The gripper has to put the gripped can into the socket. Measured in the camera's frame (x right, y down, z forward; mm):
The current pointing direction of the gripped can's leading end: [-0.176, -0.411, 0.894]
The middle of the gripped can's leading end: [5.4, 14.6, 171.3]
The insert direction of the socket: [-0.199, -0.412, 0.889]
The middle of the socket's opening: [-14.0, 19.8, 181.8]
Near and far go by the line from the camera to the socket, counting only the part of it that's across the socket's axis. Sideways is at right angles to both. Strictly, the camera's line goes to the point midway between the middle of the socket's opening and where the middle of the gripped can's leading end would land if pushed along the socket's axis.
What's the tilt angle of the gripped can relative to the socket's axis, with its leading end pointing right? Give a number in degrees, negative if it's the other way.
+1.3
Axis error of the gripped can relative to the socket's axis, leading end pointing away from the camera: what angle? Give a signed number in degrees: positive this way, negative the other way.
+0.6
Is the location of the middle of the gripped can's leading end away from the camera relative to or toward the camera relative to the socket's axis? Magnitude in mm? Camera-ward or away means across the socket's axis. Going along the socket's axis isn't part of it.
Toward, 3.8 mm
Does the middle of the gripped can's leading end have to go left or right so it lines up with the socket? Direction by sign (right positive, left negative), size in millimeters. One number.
-19.4
